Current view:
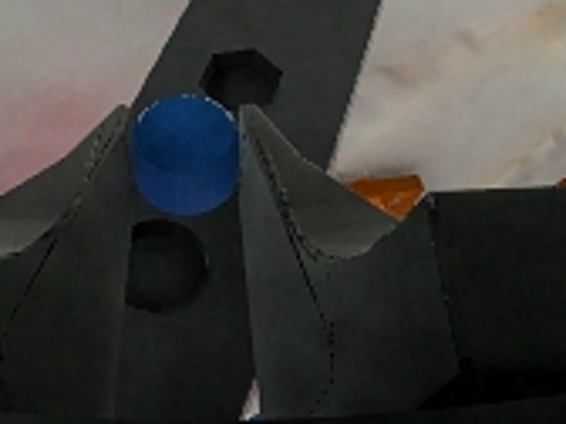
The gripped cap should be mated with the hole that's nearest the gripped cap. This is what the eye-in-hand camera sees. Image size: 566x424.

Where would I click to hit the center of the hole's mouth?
(156, 264)
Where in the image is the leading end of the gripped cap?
(187, 169)
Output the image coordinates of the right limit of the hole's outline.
(208, 257)
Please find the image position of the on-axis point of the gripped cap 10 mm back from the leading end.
(184, 141)
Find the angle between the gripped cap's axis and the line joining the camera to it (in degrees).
34
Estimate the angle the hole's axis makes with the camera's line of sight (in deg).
27
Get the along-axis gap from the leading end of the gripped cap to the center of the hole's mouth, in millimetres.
27.2
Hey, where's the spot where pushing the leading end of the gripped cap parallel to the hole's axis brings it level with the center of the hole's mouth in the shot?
(192, 233)
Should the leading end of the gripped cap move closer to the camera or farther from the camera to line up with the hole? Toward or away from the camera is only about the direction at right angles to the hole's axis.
Closer
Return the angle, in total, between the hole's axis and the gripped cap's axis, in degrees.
0
